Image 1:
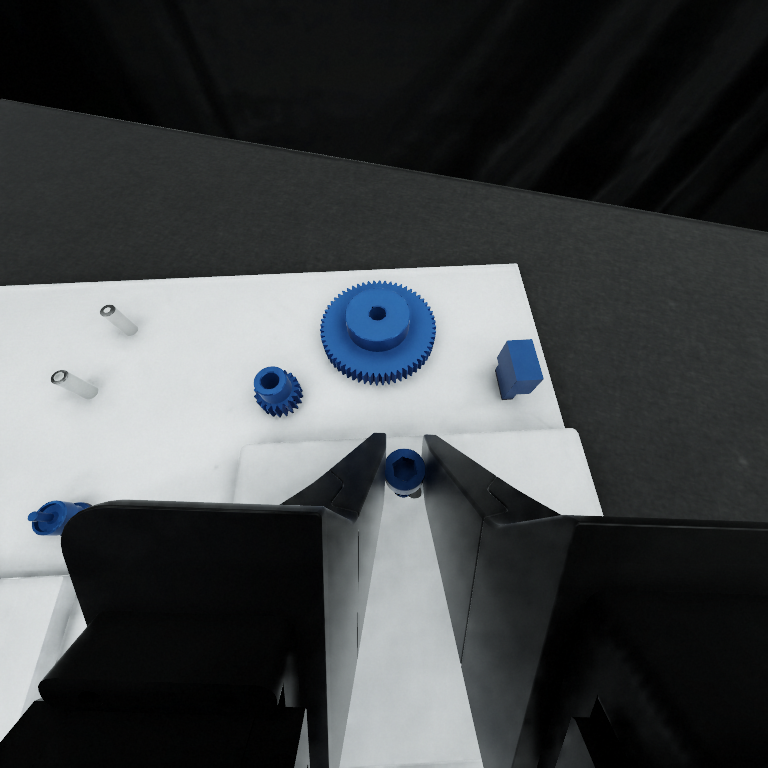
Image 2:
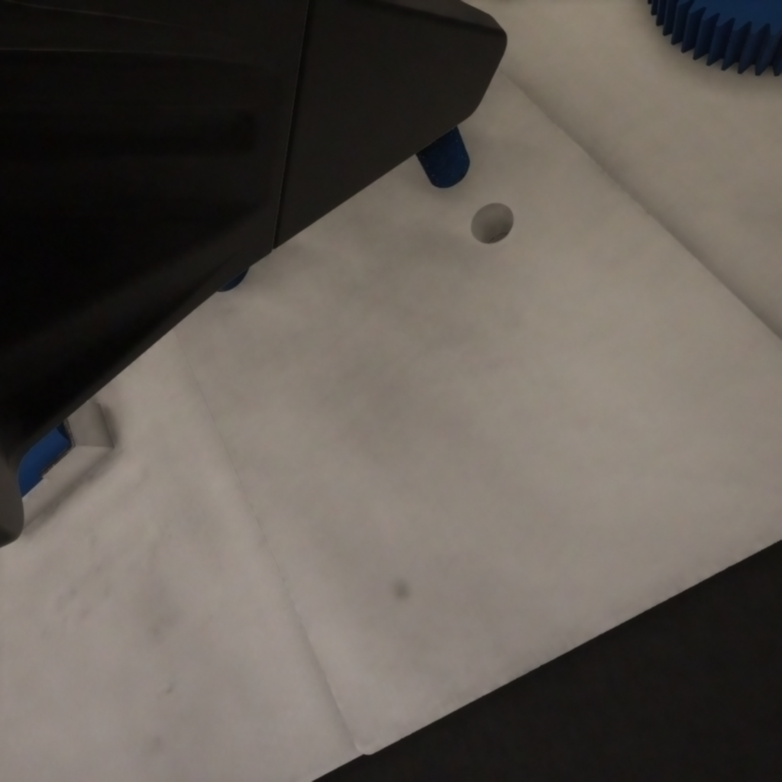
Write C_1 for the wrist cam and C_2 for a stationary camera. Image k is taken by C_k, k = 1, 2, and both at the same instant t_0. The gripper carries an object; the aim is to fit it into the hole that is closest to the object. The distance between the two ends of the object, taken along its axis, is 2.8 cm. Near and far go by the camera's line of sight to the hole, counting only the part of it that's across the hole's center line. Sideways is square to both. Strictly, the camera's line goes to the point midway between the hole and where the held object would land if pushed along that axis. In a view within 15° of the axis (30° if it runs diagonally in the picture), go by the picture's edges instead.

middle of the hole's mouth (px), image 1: [413, 487]
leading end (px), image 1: [403, 486]
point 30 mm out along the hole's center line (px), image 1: [420, 473]
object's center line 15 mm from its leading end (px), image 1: [403, 477]
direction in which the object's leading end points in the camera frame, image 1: [0.03, 0.46, 0.89]
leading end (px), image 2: [448, 168]
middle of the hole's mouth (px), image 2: [491, 222]
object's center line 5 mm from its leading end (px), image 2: [440, 150]
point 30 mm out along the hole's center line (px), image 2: [450, 130]
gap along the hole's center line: 16.2 mm
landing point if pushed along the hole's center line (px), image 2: [471, 211]
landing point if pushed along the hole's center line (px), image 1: [401, 492]

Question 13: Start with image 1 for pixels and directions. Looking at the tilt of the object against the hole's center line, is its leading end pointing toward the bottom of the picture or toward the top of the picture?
down

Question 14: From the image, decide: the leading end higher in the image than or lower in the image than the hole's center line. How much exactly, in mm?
lower, 2.0 mm

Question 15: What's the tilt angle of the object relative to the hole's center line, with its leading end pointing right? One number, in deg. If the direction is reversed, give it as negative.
+1

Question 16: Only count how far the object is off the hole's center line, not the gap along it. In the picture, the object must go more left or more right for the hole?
More right

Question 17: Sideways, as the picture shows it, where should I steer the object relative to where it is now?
Further right

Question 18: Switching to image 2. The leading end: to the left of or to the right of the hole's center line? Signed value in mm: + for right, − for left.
-2.8

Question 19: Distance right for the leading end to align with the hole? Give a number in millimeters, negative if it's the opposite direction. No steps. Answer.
+2.8

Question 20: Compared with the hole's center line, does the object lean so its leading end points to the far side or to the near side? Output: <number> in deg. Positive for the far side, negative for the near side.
-2
